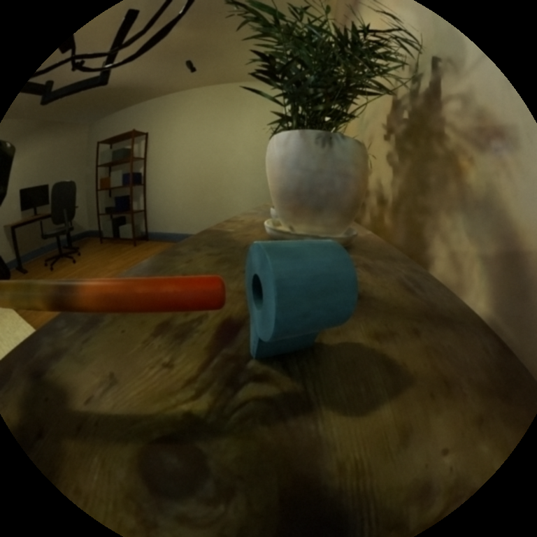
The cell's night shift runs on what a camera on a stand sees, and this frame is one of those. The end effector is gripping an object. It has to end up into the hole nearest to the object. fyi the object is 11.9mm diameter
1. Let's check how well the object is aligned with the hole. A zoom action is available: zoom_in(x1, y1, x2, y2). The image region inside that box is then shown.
zoom_in(90, 190, 310, 410)
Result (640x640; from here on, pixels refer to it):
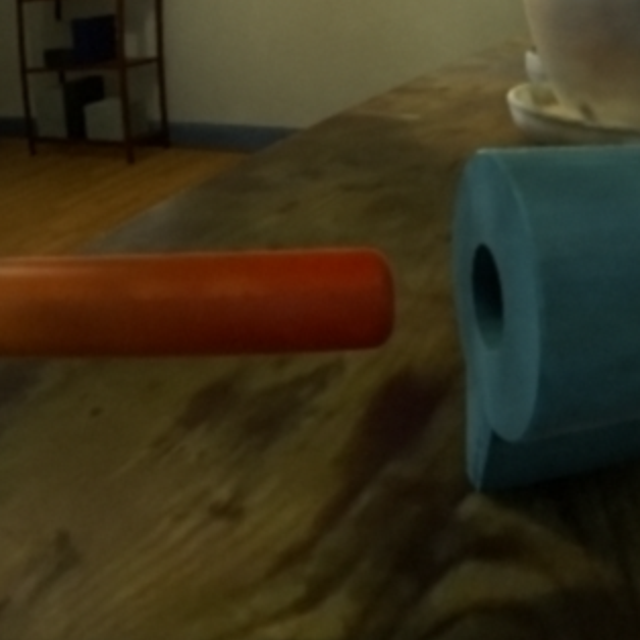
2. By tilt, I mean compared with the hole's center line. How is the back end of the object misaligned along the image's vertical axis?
Tilted up
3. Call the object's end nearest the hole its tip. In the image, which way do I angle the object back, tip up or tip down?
Tip up
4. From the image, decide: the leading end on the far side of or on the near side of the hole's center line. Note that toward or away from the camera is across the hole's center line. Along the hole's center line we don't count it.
near side
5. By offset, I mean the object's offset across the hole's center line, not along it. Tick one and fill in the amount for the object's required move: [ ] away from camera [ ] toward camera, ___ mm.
Away from camera, 3 mm
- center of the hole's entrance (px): (486, 297)
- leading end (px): (392, 297)
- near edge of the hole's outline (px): (502, 296)
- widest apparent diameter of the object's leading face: 93 px
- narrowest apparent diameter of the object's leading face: 12 px
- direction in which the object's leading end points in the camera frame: [0.94, -0.03, 0.34]
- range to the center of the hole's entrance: 7.9 cm
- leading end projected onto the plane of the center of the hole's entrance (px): (491, 287)
